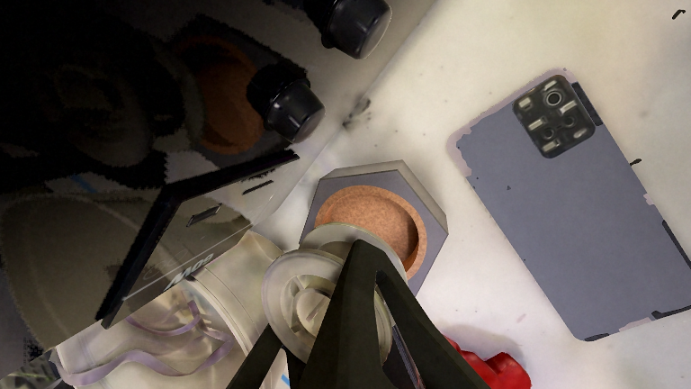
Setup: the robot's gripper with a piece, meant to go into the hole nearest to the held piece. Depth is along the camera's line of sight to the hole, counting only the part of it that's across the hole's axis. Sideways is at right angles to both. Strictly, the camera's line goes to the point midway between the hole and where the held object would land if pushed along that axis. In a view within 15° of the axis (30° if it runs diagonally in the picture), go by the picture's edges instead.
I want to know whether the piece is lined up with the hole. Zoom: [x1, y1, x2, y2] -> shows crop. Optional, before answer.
[230, 150, 460, 380]
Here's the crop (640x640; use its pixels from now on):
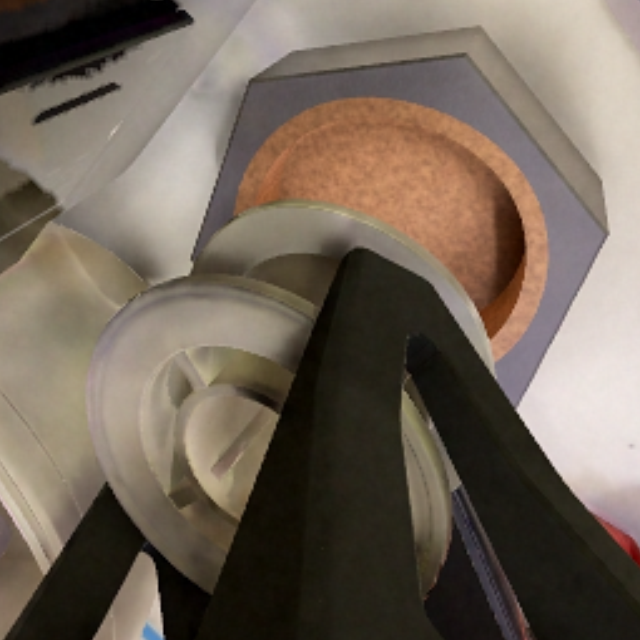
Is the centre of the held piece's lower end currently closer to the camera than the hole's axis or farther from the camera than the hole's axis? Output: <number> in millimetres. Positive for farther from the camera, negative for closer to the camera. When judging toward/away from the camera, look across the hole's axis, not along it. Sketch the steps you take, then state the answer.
Leading end at [330, 356], hole at [383, 248]
Gap along the axis ≈ 38.6 mm
Pushed straight in, it lands at [374, 262]
Its miss has a component of 16.4 px farther from the camera
Scale that way ≈ 4.21 px/mm
Offset = 16.4 / 4.21 = 3.9 mm
So: 3.9
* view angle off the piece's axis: 38 degrees
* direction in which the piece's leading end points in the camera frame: [0.42, -0.25, 0.87]
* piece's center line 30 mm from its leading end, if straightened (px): [278, 467]
